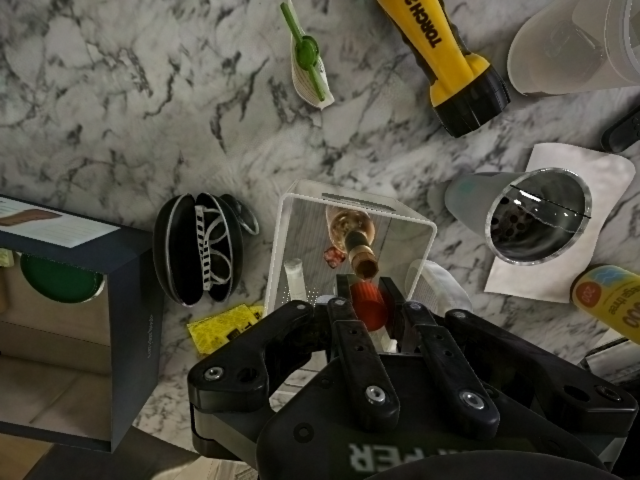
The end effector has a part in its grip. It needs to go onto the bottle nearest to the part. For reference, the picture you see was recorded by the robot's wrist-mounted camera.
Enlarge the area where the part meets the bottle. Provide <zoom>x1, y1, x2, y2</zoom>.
<zoom>310, 240, 420, 350</zoom>
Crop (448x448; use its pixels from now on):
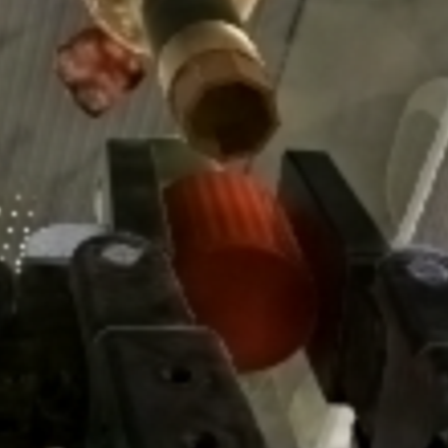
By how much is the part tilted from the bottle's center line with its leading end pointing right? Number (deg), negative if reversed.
1
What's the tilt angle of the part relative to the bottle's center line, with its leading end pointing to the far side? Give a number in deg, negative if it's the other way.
-1
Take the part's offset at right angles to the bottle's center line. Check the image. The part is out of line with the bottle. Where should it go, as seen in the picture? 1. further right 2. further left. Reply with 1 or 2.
1
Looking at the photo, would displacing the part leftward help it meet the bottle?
No
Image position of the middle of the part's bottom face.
(213, 233)
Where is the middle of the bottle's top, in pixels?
(230, 119)
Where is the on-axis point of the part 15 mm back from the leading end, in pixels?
(230, 294)
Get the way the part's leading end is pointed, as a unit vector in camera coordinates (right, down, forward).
[0.00, -0.37, 0.93]
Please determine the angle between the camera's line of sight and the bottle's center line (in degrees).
30
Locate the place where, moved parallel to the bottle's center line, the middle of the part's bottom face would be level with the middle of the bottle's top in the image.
(181, 123)
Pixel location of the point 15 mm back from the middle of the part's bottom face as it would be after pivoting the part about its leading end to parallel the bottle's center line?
(231, 293)
